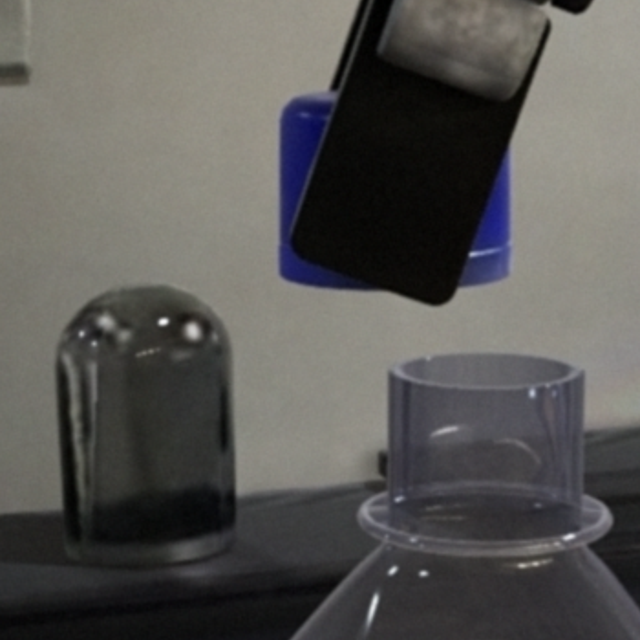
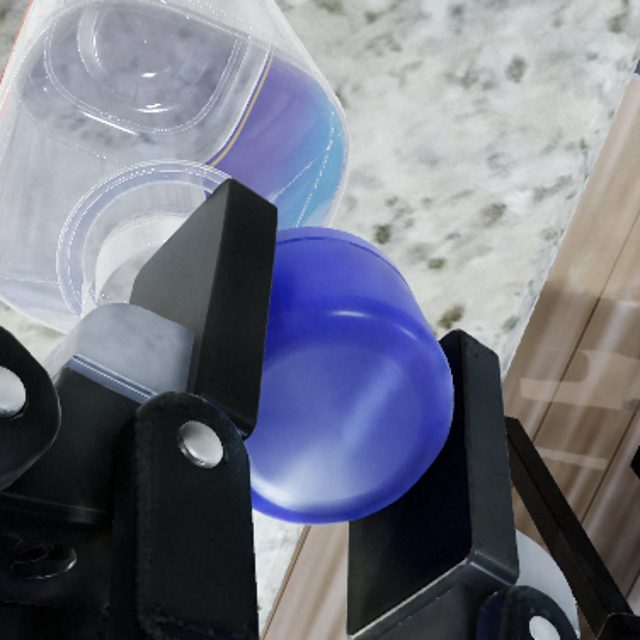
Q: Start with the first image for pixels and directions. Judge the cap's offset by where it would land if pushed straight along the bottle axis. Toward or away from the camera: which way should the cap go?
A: Toward the camera
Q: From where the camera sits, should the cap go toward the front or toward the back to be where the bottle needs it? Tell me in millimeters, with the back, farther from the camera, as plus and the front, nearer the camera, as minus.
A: -10.9 mm
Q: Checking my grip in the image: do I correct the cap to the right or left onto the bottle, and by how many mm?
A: Right, 11.9 mm
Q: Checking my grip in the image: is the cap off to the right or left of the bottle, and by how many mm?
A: Left, 11.9 mm
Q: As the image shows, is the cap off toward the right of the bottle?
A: No
